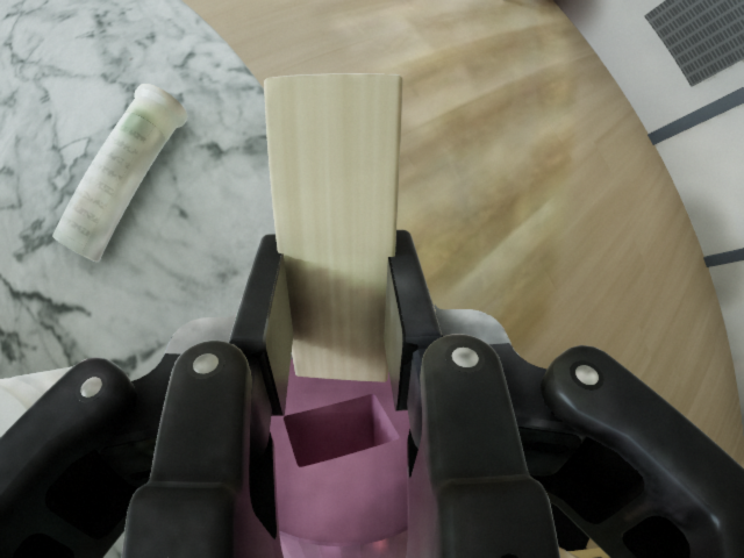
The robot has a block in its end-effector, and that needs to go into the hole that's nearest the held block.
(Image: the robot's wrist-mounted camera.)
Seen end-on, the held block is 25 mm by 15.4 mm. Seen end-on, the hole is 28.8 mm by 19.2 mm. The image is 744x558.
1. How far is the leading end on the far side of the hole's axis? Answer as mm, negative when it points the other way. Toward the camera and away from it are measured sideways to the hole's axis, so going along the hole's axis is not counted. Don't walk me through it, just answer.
12.7
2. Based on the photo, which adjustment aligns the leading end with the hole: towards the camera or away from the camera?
towards
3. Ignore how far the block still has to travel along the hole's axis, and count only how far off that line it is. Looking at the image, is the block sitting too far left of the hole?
No
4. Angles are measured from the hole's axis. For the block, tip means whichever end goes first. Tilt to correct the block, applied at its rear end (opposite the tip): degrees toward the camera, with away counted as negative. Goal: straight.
-4°
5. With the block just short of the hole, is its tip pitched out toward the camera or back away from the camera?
Back away from the camera
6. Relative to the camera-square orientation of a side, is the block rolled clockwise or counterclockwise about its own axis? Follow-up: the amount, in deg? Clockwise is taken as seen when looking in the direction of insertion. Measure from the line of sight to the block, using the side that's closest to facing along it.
8 degrees clockwise
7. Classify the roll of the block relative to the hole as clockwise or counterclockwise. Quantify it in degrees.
25 degrees clockwise
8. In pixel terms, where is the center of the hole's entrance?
(339, 428)
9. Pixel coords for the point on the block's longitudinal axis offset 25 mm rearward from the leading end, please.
(341, 286)
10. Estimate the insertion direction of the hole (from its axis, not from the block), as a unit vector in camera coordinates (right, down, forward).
[-0.01, 0.88, 0.47]
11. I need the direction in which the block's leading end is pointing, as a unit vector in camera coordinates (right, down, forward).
[-0.02, 0.85, 0.53]
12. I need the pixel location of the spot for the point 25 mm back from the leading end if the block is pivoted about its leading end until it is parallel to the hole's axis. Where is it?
(340, 283)
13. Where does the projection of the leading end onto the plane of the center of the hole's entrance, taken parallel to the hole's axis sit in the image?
(345, 396)
